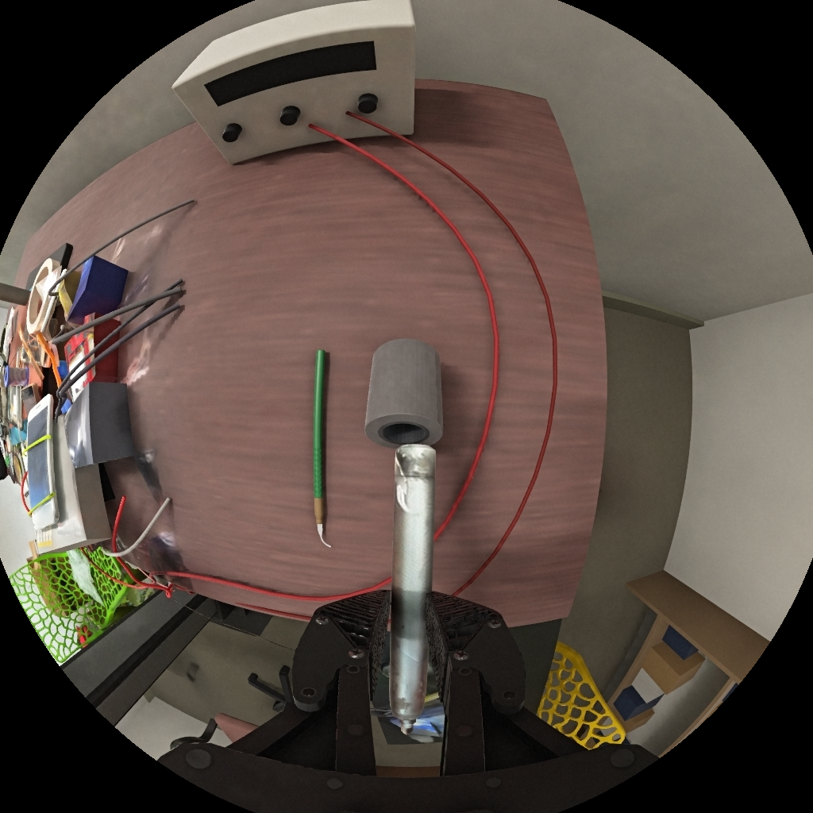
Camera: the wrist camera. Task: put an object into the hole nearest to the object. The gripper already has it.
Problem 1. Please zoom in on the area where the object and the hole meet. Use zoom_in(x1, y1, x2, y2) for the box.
zoom_in(310, 390, 510, 590)
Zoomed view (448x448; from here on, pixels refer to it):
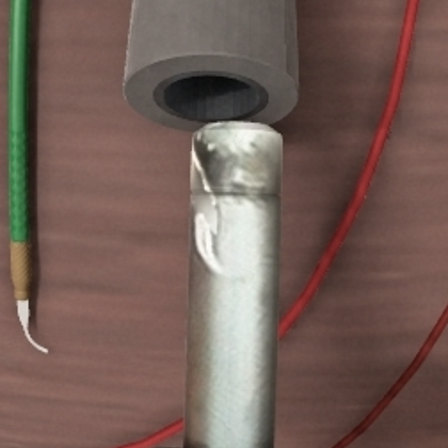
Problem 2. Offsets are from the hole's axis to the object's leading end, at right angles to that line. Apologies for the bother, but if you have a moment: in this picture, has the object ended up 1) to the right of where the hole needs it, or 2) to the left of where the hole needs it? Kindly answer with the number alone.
1
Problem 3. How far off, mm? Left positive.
-6.5 mm
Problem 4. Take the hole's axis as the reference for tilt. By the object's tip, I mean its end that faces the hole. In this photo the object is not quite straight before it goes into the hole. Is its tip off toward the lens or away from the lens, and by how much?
Toward the lens, 17°
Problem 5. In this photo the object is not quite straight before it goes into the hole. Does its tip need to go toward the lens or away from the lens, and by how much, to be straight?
Away from the lens, 17°
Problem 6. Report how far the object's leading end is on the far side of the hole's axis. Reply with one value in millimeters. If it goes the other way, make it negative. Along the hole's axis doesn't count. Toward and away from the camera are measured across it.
+6.1
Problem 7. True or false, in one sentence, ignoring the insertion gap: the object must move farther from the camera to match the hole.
False, it must not move farther from the camera.
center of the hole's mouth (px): (210, 98)
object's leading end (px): (237, 126)
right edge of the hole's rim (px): (259, 99)
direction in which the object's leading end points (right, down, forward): [0.03, -0.96, 0.27]
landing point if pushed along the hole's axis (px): (238, 110)
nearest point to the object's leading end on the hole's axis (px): (210, 114)
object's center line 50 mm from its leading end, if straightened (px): (234, 336)
